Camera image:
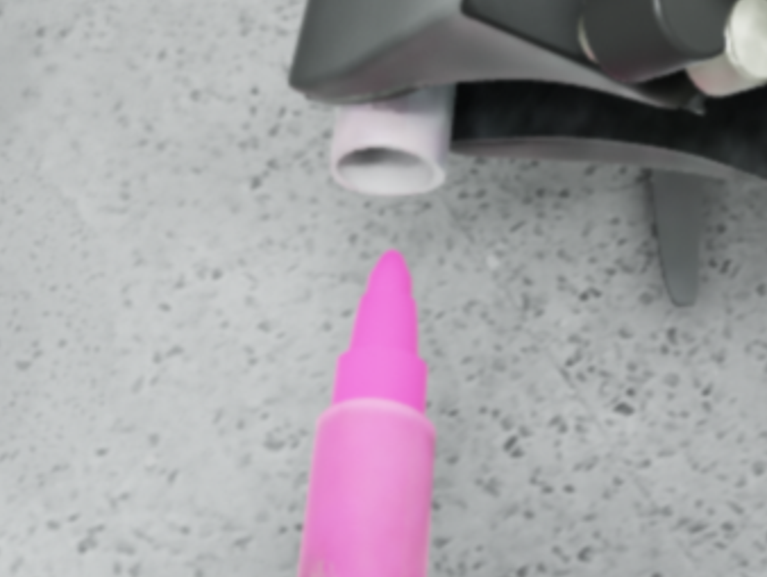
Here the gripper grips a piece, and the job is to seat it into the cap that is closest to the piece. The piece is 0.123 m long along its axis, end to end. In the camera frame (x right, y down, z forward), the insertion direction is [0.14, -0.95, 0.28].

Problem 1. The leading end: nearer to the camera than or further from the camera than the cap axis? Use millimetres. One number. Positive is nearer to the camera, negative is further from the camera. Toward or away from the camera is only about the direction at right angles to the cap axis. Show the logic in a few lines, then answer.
Leading end at (392, 251), cap at (385, 171)
Gap along the axis ≈ 7.5 mm
Pushed straight in, it lands at (398, 199)
Its miss has a component of 27.2 px further from the camera
Scale that way ≈ 3.41 px/mm
Offset = 27.2 / 3.41 = 8.0 mm
Answer: -8.0

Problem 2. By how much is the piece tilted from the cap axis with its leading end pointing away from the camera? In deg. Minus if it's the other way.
9

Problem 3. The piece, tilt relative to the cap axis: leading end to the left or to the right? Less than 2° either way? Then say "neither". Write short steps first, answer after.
Leading end at (392, 251)
30 mm back along its center line: (372, 461)
If it were straight, that would be at (367, 471)
The difference has a component of 4.0 px to the right
At about 8.12 px/mm, that's 4.0 / 8.12 = 0.5 mm
Its tail end leans asin(0.5 / 30) = 1° that way, so its leading end points to the left
Answer: neither
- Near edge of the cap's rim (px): (387, 147)
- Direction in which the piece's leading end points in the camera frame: [0.13, -0.90, 0.42]
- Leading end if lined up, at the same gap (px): (378, 224)
